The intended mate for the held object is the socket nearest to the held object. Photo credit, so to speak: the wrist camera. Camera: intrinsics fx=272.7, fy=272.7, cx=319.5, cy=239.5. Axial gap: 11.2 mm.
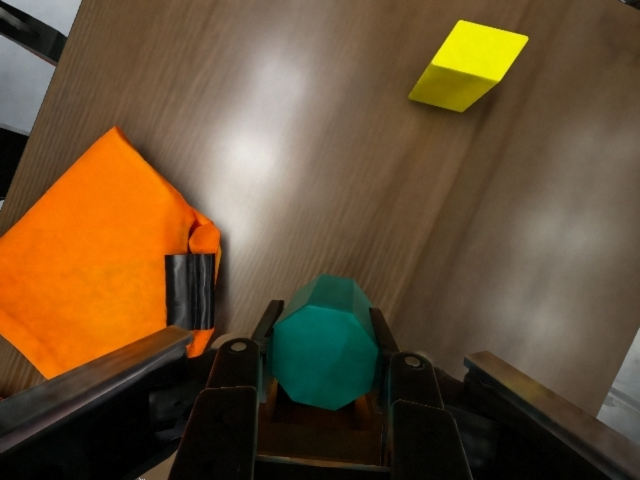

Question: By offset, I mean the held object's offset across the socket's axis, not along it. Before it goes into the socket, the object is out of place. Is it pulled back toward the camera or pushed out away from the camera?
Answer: Pulled back

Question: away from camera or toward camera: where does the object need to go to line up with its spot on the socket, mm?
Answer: away from camera, 4.9 mm

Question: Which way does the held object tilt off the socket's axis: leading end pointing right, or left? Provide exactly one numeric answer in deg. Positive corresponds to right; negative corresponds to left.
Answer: -3.4

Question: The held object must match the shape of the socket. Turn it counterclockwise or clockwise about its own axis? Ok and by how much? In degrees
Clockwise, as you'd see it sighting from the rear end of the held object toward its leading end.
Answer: Counterclockwise, 6.7°

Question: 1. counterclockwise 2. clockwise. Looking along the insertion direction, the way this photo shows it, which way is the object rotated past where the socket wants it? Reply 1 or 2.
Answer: 2

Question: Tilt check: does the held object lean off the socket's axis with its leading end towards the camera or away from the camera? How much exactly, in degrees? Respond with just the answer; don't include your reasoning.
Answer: Away, 7.2°

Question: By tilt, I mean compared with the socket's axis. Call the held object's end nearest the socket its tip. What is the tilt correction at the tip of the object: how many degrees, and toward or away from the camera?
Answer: 7.2° toward the camera

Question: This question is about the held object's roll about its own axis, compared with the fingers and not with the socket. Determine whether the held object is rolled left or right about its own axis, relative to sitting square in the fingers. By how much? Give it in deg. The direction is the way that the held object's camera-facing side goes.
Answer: Left, 6.2°

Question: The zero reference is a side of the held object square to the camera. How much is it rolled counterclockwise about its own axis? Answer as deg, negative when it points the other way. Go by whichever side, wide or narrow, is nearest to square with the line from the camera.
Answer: -1.9
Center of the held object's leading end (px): [320, 372]
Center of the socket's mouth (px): [318, 391]
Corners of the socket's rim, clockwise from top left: [279, 362], [358, 369], [374, 431], [260, 421]
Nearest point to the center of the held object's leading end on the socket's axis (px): [320, 366]
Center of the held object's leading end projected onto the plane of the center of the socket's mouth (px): [318, 397]
